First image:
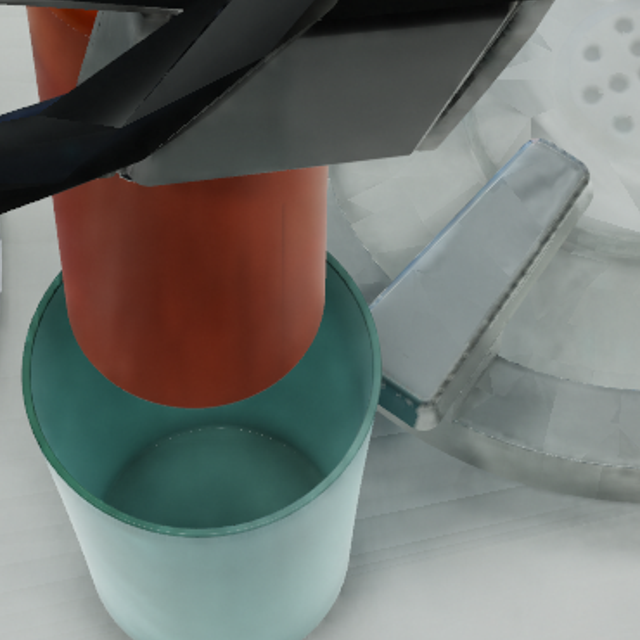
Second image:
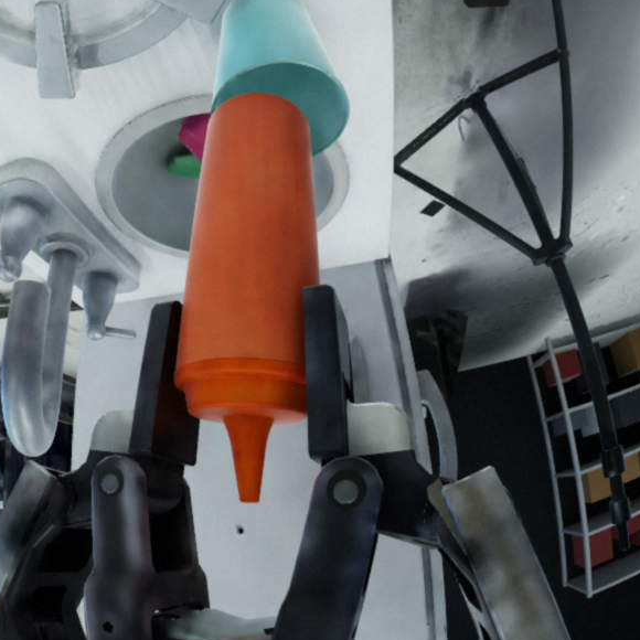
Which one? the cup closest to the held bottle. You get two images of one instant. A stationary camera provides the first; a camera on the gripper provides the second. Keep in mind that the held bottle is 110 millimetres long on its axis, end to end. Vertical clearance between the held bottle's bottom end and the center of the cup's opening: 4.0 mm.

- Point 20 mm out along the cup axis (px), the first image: (195, 303)

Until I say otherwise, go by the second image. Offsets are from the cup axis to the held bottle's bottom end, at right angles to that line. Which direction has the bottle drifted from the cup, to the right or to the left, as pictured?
It has drifted to the left.
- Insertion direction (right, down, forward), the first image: [0.04, 0.44, 0.90]
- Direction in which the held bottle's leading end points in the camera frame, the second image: [0.03, -0.86, 0.51]
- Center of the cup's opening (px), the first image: (201, 366)
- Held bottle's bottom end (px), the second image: (258, 130)
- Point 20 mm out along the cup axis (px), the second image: (287, 160)
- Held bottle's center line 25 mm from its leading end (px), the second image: (256, 187)
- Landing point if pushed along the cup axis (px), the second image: (257, 122)

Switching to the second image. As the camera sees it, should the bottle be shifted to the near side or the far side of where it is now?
the near side

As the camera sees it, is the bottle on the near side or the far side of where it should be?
the far side
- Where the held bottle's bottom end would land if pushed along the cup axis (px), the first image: (197, 311)
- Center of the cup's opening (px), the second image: (280, 118)
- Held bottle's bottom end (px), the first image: (195, 298)
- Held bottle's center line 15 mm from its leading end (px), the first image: (192, 240)

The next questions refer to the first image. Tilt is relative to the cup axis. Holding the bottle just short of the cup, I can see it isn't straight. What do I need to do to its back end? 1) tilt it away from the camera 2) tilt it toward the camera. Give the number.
2

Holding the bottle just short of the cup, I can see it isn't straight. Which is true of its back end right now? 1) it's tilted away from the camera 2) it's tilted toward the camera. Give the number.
1
